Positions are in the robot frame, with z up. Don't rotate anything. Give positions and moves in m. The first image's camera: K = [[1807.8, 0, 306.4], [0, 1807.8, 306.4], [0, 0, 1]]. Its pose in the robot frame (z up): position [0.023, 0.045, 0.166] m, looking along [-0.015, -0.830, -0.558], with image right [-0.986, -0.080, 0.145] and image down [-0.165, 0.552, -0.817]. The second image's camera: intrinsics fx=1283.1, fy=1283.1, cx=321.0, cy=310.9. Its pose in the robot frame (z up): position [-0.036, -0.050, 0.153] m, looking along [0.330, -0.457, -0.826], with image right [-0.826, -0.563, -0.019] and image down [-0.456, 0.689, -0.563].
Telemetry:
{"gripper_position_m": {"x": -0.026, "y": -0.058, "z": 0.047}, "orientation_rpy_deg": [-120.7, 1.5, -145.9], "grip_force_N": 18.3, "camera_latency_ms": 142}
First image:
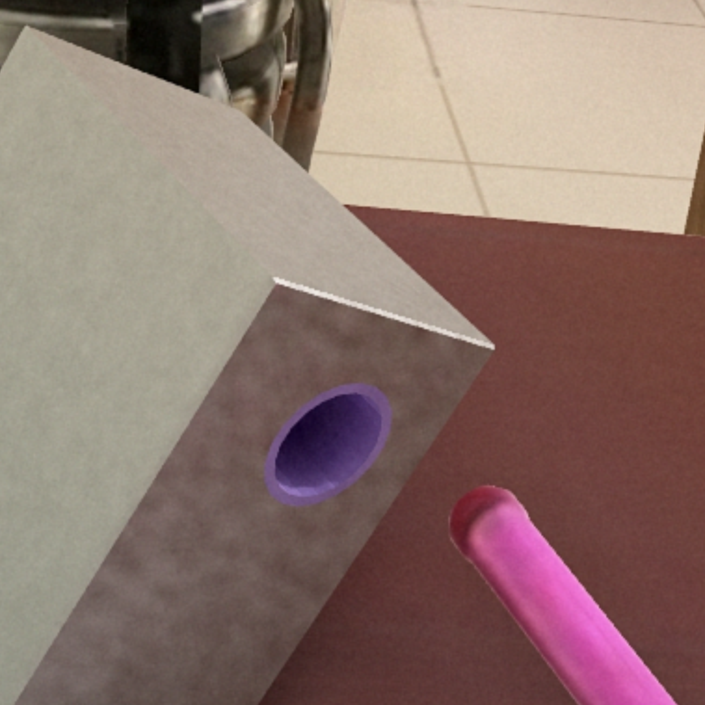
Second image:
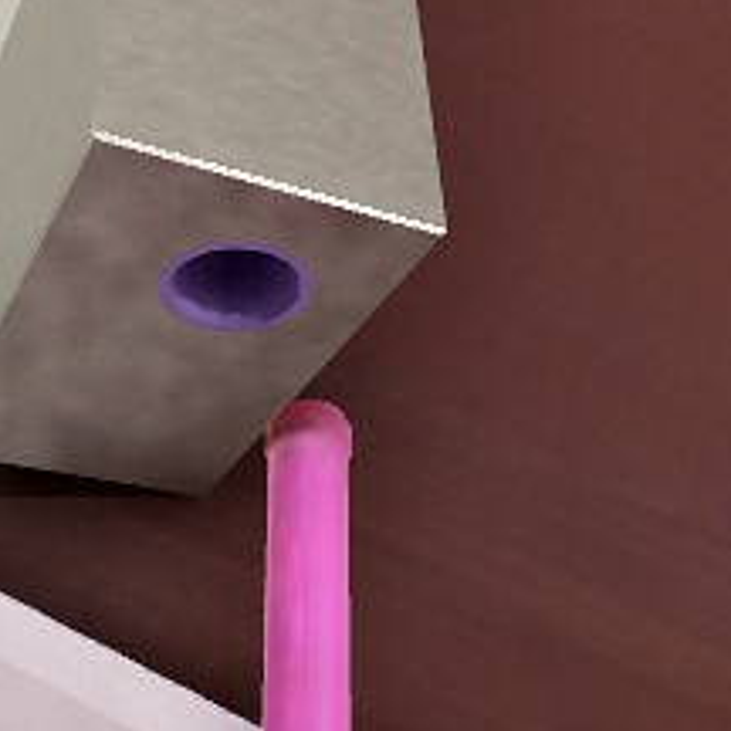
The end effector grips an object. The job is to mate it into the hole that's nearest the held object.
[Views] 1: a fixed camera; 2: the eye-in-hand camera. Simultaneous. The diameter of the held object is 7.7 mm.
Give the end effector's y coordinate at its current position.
-0.058 m
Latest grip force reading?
18.3 N
